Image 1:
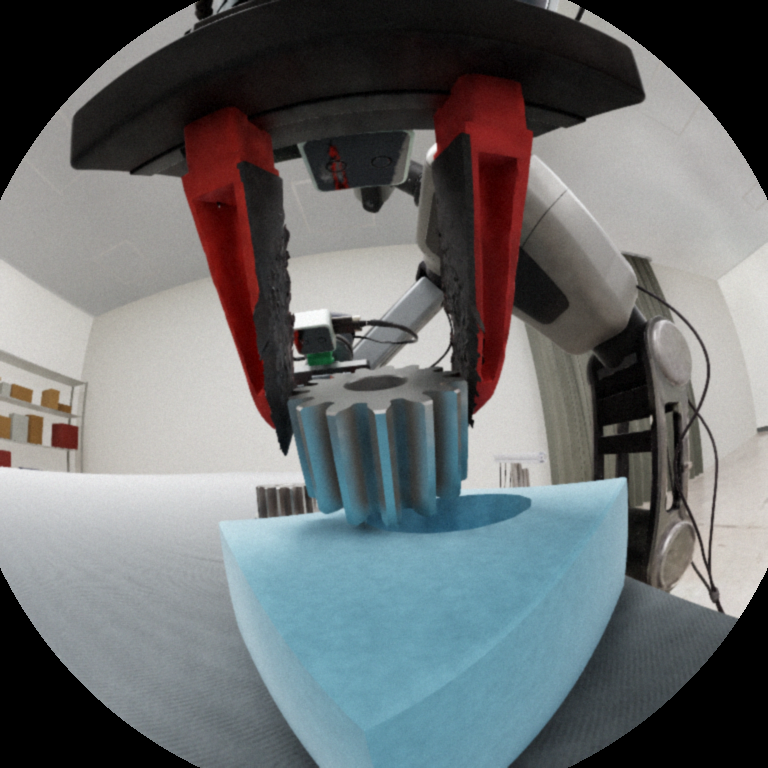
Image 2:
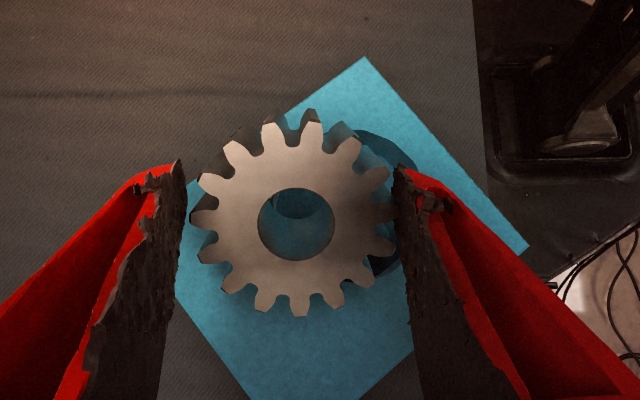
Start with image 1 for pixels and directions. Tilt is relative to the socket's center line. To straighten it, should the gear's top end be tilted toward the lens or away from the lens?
Away from the lens, 28 degrees.

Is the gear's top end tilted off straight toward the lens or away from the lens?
Toward the lens, 28 degrees.

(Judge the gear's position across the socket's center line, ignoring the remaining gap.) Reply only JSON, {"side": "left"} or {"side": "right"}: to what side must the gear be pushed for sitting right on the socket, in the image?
{"side": "right"}

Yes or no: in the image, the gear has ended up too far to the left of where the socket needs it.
Yes

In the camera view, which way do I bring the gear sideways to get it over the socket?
To the right
